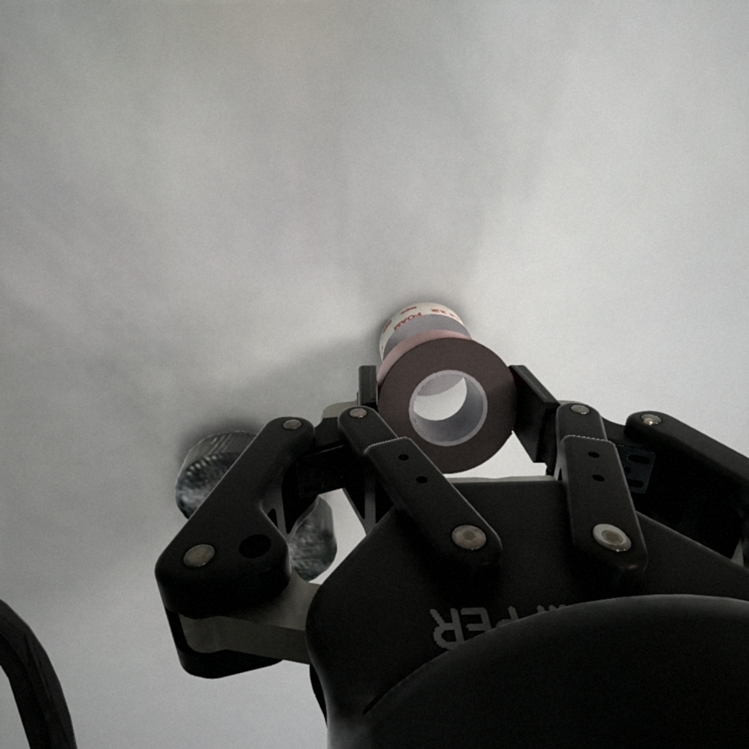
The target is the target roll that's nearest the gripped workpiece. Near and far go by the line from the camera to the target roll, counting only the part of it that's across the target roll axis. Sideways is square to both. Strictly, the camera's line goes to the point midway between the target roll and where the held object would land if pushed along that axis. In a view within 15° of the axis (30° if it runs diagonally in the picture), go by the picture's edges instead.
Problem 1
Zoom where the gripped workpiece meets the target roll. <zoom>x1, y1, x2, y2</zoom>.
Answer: <zoom>270, 240, 510, 480</zoom>
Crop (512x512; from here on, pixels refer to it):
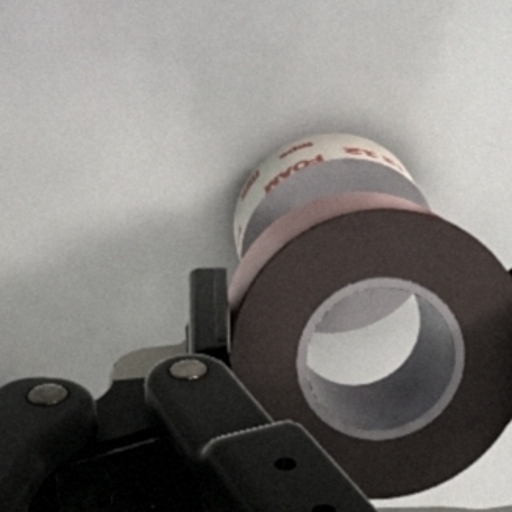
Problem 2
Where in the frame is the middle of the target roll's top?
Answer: (338, 250)
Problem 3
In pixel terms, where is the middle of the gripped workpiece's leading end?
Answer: (357, 324)
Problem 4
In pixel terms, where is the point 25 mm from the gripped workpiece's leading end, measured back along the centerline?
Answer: (381, 360)
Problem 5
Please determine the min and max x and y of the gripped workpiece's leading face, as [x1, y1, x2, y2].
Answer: [224, 192, 486, 447]
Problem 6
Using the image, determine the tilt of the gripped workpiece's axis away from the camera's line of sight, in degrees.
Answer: 17°
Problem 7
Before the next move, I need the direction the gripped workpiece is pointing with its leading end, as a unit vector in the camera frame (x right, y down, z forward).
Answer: [-0.03, -0.21, 0.98]
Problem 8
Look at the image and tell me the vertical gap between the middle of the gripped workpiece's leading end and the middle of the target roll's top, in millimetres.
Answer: 34.6 mm
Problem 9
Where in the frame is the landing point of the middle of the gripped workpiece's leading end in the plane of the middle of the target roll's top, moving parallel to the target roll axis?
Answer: (324, 245)
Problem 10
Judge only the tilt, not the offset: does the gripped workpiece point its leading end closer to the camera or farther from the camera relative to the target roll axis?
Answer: farther
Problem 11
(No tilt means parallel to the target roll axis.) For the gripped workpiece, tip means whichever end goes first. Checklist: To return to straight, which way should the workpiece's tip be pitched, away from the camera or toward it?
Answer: The tip should be pitched 18° toward the camera.
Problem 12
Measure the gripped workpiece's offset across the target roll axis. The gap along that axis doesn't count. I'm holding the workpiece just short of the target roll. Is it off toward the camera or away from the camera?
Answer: It's off toward the camera.
